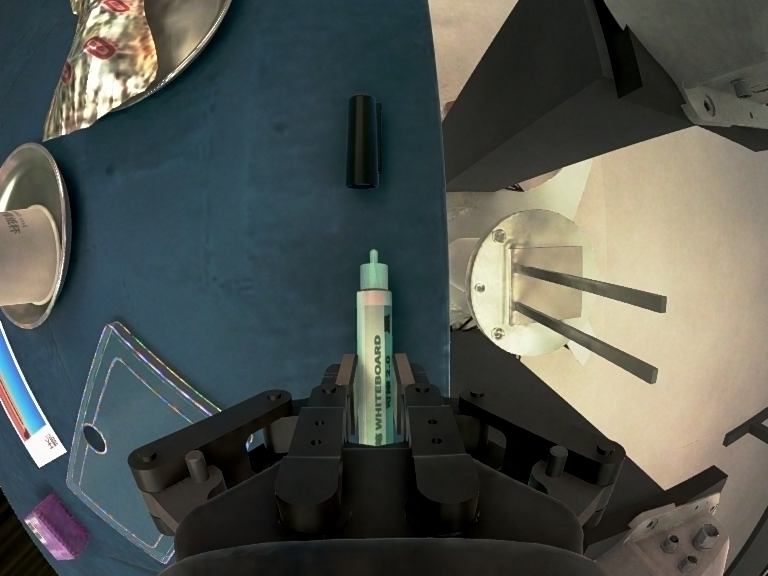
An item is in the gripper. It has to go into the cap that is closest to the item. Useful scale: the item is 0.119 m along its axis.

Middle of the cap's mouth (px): (361, 186)
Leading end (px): (373, 249)
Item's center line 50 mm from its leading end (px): (375, 357)
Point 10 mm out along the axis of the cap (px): (362, 207)
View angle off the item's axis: 76°
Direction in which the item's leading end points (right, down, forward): [-0.01, -0.99, 0.12]
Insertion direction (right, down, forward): [-0.01, -0.99, -0.14]
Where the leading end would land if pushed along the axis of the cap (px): (373, 185)
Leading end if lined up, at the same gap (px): (362, 249)
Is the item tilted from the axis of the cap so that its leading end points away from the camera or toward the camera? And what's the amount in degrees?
Away, 15°
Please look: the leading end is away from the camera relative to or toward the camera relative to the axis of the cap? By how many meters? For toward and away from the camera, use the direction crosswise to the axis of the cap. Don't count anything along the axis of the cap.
Hard to tell from this view: probably between 0.0100 m toward and 0.0040 m away. A closer look or another angle would help.
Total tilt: 15°
